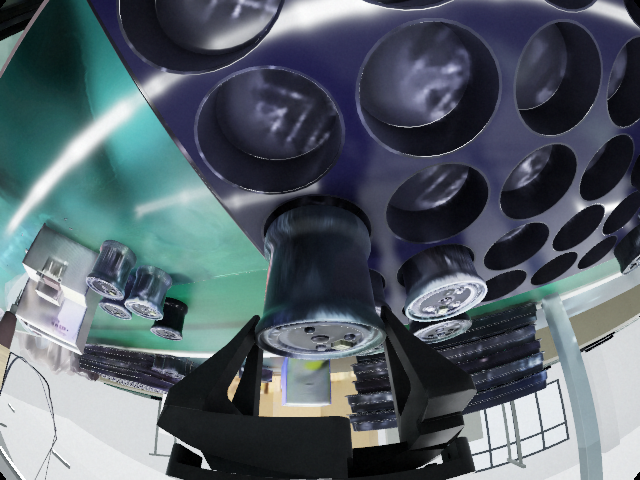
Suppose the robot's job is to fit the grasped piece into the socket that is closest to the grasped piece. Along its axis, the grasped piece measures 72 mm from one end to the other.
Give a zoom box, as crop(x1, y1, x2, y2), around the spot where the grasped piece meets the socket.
crop(200, 110, 430, 340)
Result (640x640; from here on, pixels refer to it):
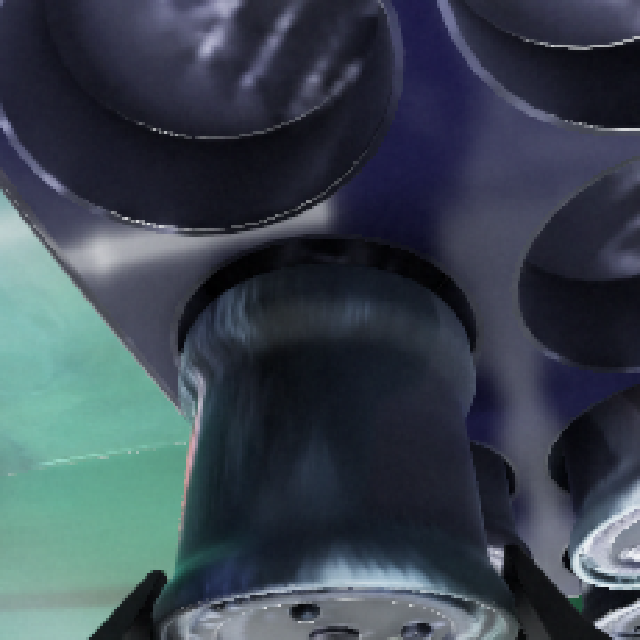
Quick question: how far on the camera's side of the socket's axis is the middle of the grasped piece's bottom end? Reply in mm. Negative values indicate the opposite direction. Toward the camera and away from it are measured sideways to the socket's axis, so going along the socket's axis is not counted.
-3
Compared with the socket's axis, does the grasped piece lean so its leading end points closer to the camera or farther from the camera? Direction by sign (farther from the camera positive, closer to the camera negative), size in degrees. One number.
0
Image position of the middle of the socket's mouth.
[327, 349]
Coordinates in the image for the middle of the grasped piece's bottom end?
[326, 365]
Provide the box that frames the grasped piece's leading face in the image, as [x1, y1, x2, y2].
[183, 260, 468, 443]
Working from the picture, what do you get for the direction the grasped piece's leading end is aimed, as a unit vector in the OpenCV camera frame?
[-0.03, -0.77, 0.63]
